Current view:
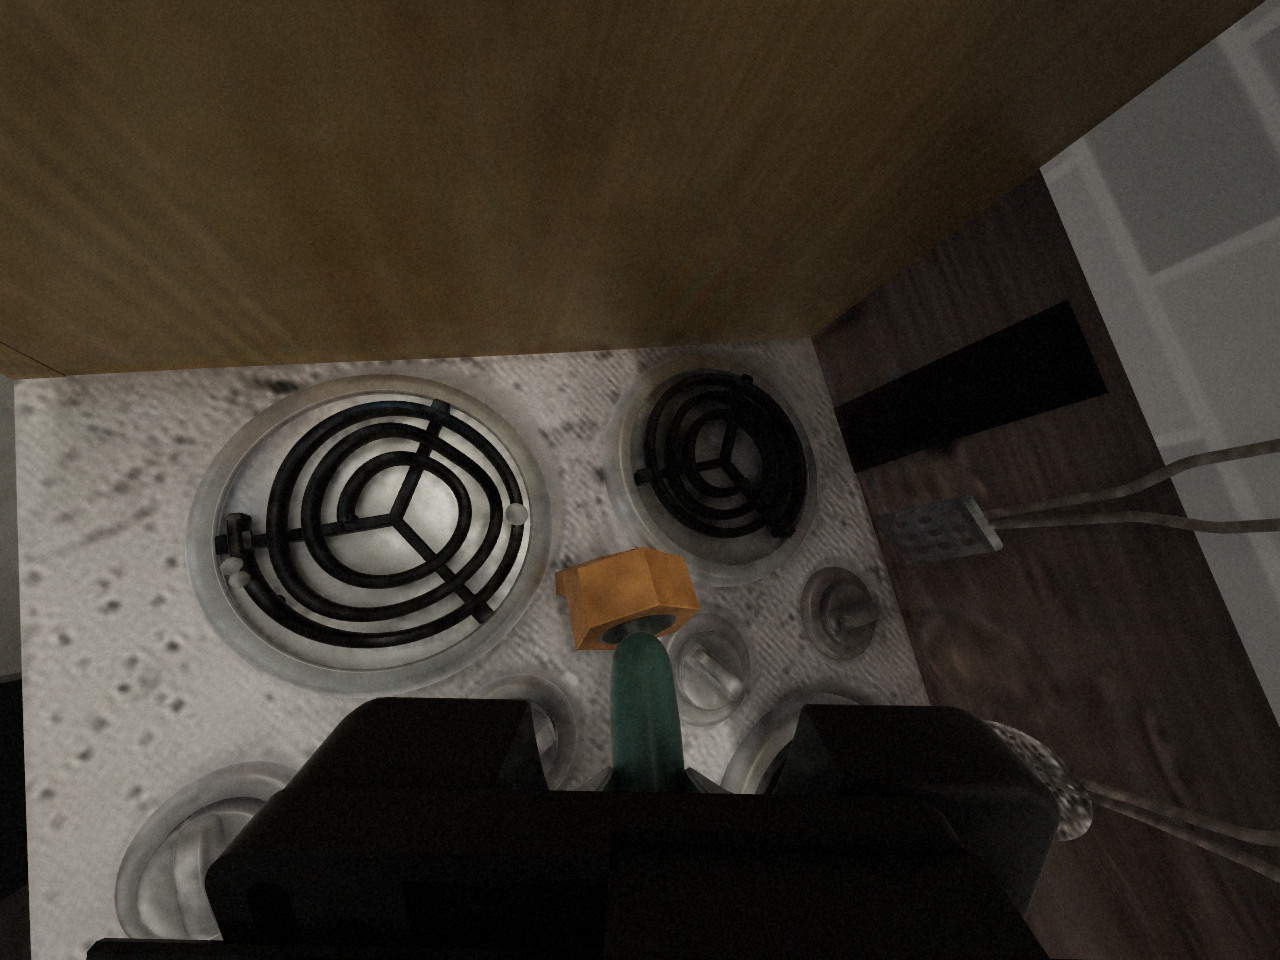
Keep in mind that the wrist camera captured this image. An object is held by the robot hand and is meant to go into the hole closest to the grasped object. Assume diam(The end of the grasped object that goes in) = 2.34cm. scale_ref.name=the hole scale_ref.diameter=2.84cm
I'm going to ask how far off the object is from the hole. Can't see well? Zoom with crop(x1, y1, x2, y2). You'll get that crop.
crop(490, 520, 730, 760)
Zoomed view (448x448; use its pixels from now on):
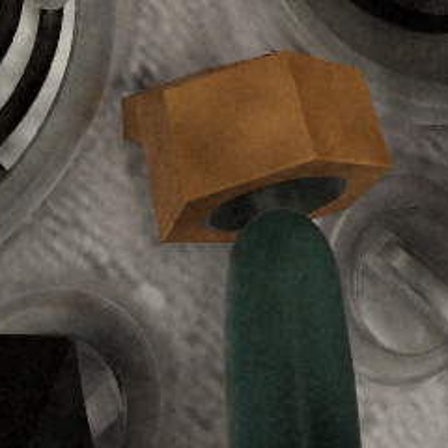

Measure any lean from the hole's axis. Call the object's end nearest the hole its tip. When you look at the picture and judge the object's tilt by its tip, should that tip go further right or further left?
The tip should go further left.

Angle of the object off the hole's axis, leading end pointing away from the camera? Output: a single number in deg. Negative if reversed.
6

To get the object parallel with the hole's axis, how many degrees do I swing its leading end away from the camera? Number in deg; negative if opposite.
-6

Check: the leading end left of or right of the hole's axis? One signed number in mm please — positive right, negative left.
0

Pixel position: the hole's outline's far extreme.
(280, 222)

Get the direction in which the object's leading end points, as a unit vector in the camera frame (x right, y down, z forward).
[-0.08, -0.77, 0.63]

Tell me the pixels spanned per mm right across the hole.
4.8

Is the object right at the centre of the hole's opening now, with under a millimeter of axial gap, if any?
Yes
